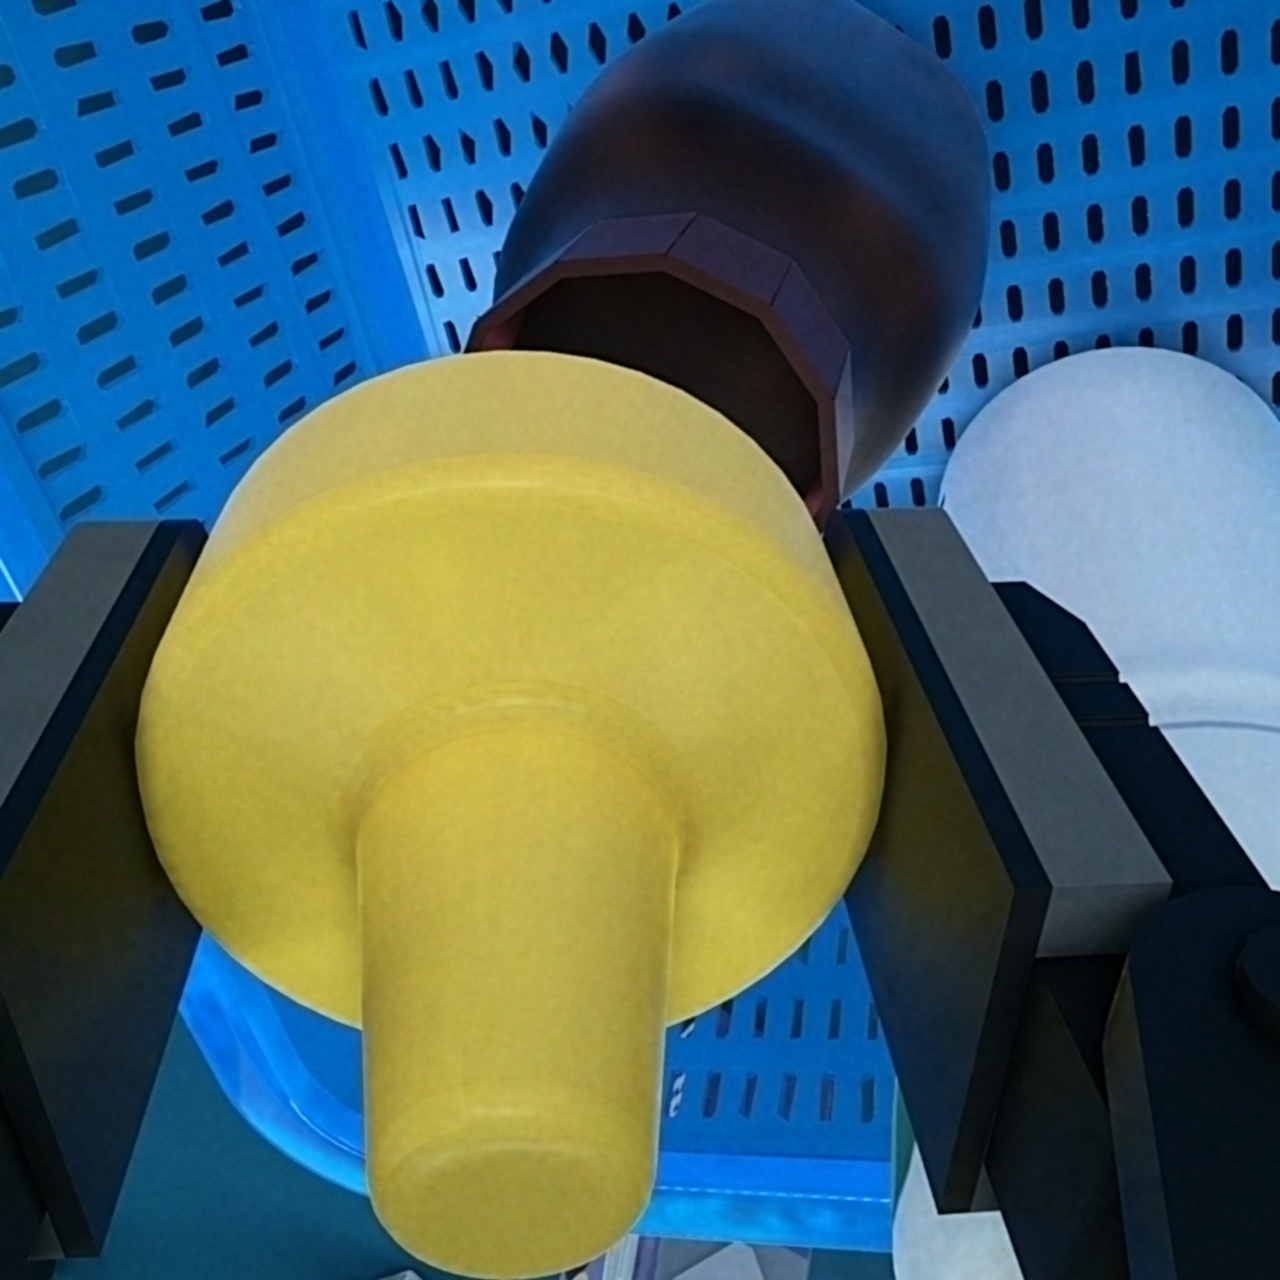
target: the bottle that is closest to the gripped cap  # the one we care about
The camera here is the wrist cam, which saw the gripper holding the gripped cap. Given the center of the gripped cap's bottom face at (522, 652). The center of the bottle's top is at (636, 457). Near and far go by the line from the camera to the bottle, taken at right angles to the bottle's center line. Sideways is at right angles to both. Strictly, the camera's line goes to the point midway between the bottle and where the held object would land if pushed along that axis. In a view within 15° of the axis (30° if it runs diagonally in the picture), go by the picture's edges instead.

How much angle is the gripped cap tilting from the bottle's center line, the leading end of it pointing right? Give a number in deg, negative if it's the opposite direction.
-15

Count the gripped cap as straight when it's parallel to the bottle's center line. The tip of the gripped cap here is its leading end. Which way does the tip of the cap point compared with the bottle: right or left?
Left

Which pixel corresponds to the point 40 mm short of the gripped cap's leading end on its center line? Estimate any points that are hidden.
(512, 1215)

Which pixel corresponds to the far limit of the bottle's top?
(551, 603)

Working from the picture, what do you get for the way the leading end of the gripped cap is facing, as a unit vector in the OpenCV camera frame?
[-0.07, -0.54, 0.84]

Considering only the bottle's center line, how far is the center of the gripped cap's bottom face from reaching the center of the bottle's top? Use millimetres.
32.4 mm

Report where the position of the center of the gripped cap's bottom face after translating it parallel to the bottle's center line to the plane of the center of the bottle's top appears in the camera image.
(636, 457)

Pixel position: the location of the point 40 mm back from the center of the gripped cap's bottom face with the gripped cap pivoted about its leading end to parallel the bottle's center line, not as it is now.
(213, 1184)
